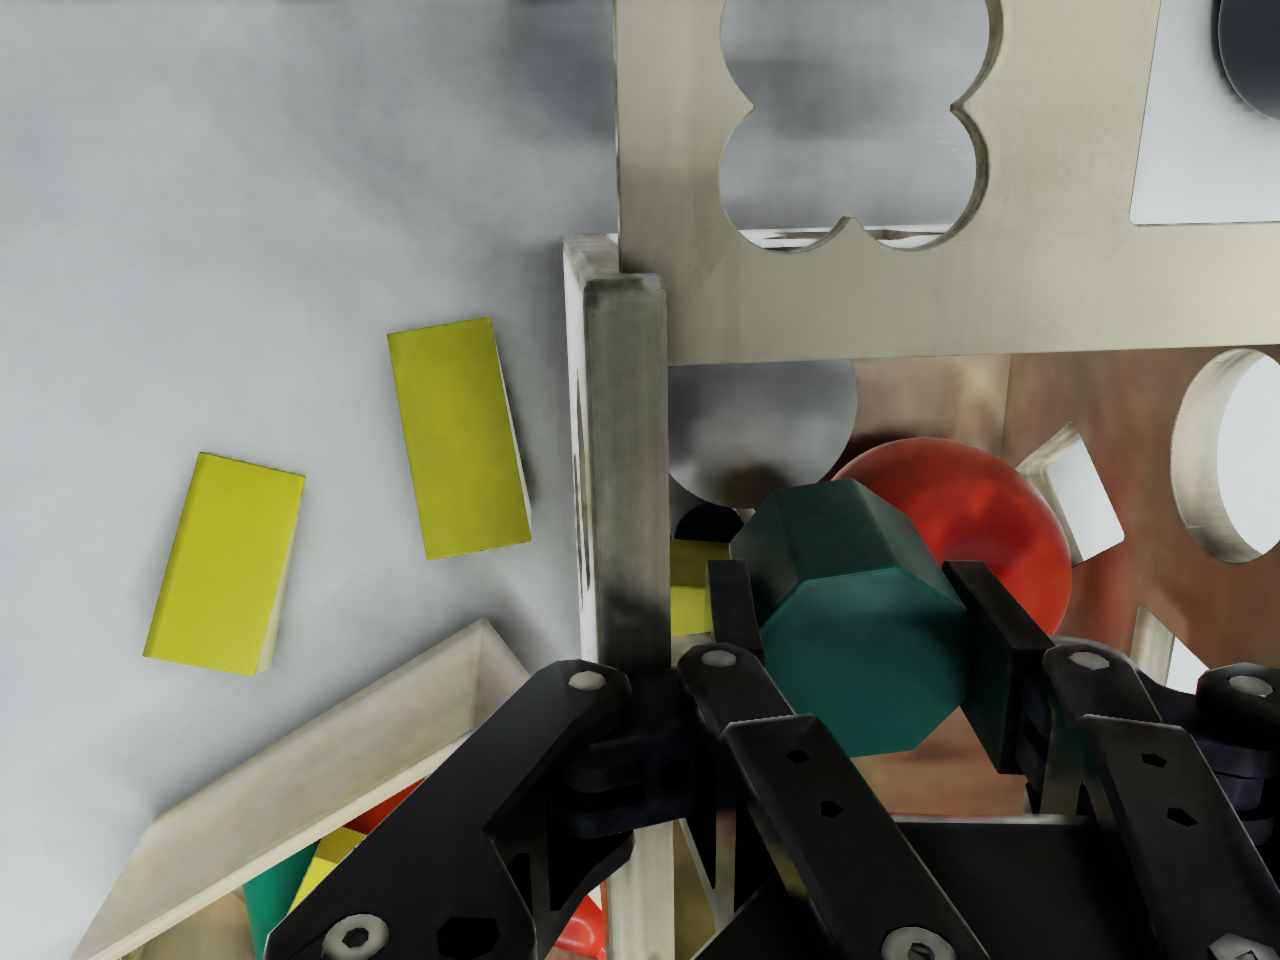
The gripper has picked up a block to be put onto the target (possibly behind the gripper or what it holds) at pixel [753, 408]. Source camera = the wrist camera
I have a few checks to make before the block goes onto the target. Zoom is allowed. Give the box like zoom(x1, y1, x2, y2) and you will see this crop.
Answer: zoom(520, 150, 1260, 890)
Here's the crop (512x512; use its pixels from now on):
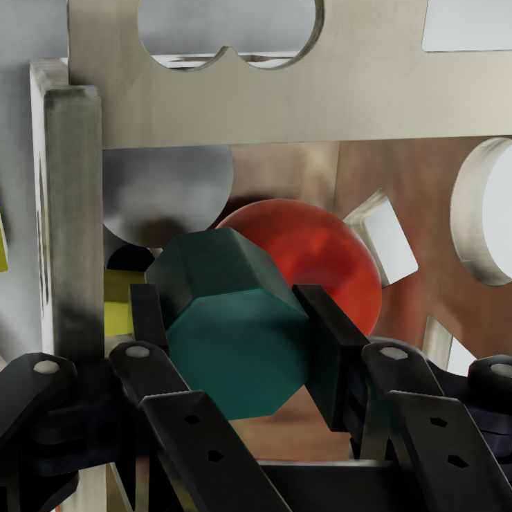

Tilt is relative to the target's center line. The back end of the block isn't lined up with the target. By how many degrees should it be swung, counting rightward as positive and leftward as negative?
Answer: +8°

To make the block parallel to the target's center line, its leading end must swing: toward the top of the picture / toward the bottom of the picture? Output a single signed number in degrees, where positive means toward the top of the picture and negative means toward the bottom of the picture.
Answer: -3

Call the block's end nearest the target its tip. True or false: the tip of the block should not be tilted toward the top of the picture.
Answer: True

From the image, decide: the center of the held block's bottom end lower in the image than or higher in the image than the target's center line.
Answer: Lower

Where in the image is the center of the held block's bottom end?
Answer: (208, 285)

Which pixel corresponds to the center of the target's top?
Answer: (161, 178)

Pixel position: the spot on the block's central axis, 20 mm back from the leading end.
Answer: (220, 317)

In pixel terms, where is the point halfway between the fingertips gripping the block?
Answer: (220, 314)

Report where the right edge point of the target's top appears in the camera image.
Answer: (234, 176)

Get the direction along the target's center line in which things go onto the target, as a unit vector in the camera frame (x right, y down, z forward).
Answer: [-0.10, -0.31, 0.95]

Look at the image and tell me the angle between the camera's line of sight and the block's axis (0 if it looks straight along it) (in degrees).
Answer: 28

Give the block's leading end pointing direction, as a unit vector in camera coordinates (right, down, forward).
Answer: [0.03, -0.36, 0.93]

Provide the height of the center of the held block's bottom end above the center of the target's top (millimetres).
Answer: 31.5

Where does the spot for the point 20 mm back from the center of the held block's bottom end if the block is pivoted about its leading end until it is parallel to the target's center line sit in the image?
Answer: (230, 314)

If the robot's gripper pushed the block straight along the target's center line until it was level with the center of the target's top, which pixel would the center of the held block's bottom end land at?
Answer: (182, 250)

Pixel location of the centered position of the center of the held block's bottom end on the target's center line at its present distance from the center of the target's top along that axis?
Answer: (185, 203)
